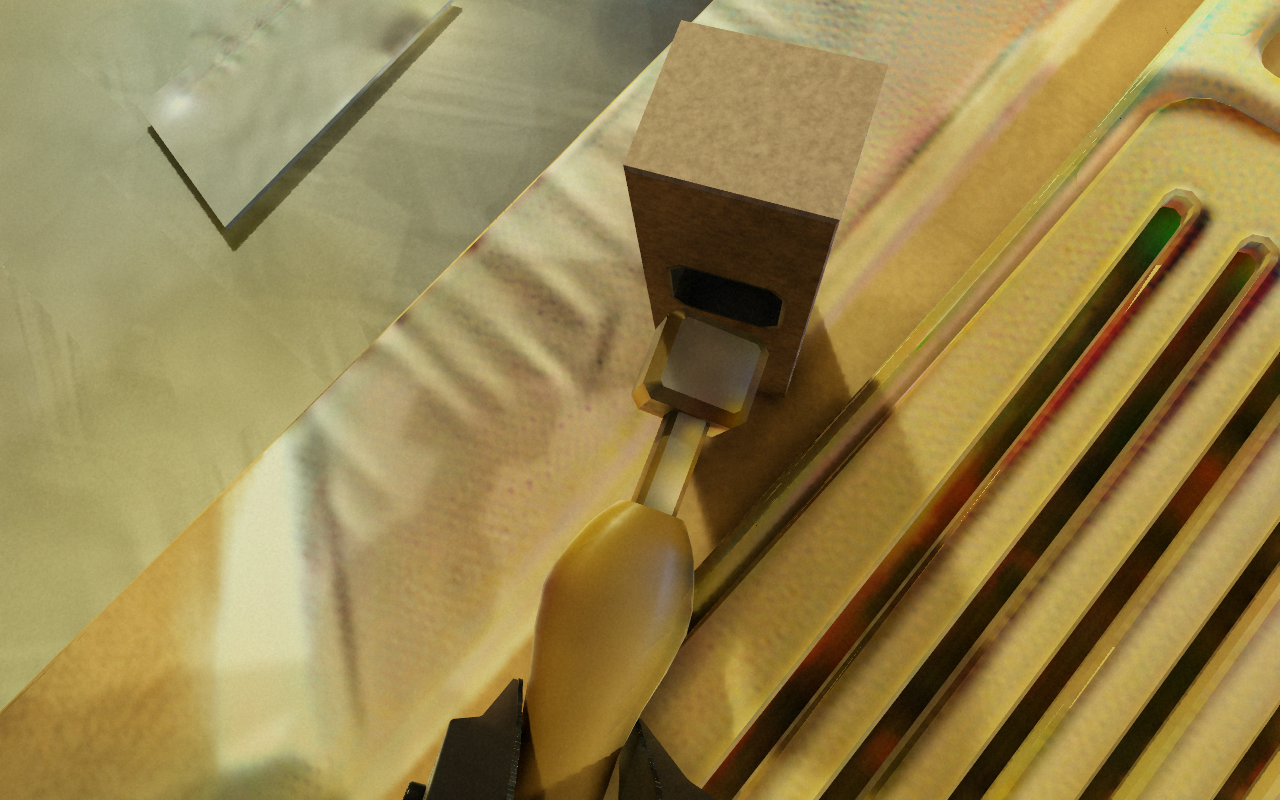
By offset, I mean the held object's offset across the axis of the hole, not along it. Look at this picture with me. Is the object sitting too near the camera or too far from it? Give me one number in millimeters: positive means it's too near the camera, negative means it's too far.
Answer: -4.8 mm

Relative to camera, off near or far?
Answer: Far

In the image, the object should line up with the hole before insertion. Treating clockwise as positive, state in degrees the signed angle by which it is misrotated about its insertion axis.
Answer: +18°

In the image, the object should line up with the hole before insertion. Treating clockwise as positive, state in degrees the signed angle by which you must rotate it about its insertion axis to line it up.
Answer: -18°
